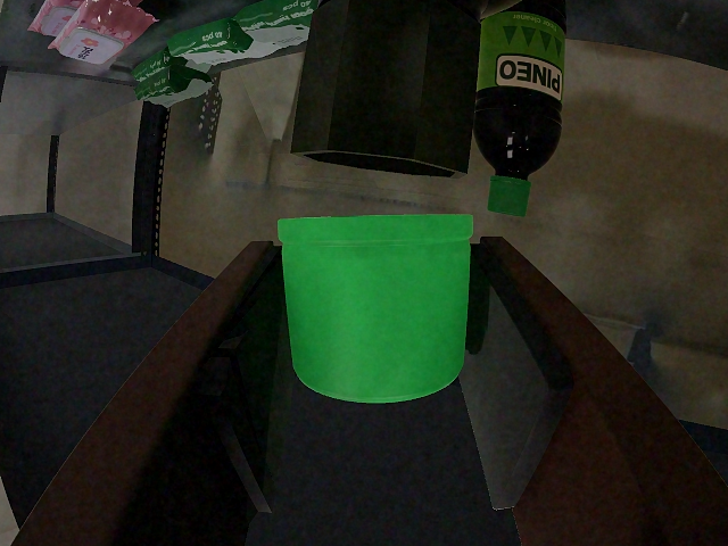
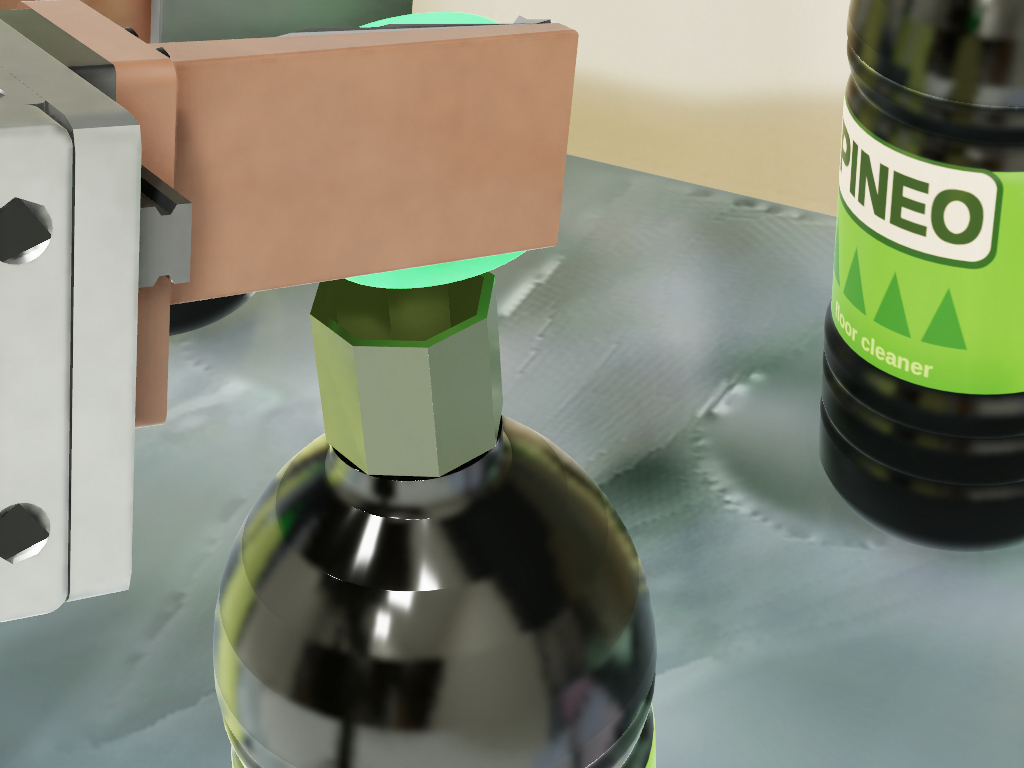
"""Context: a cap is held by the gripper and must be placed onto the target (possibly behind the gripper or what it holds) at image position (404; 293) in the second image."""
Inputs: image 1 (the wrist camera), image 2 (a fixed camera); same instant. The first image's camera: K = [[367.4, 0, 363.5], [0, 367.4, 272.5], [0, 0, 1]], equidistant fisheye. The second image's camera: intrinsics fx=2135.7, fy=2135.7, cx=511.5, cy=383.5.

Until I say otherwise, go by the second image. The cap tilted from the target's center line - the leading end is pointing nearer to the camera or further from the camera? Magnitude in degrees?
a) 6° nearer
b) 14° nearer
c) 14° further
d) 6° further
a

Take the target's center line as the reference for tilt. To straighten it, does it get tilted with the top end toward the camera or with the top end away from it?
Top toward

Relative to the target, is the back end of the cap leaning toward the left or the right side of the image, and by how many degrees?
Toward the left side, 7 degrees

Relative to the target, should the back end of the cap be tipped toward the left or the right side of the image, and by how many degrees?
Toward the right side, 7 degrees

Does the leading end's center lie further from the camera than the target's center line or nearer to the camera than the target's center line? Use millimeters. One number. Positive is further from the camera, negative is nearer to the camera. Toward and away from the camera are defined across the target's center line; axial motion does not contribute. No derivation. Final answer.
3

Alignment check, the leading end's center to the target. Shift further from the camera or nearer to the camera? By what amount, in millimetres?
Nearer, 3 mm

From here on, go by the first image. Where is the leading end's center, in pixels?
[375, 215]

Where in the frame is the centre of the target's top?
[379, 165]

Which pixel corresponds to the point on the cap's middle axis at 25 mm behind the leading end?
[378, 365]

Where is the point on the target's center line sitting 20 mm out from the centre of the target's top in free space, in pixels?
[362, 303]

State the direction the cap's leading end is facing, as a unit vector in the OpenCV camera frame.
[-0.03, -0.99, -0.16]

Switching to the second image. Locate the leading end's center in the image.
[437, 231]

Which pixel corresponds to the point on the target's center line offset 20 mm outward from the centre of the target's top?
[392, 162]

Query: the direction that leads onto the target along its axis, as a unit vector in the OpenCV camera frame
[0.04, 0.80, 0.60]

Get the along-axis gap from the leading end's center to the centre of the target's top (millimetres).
7 mm

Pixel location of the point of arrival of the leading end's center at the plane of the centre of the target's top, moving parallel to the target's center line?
[441, 278]

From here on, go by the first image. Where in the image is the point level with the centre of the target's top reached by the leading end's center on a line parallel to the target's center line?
[381, 168]
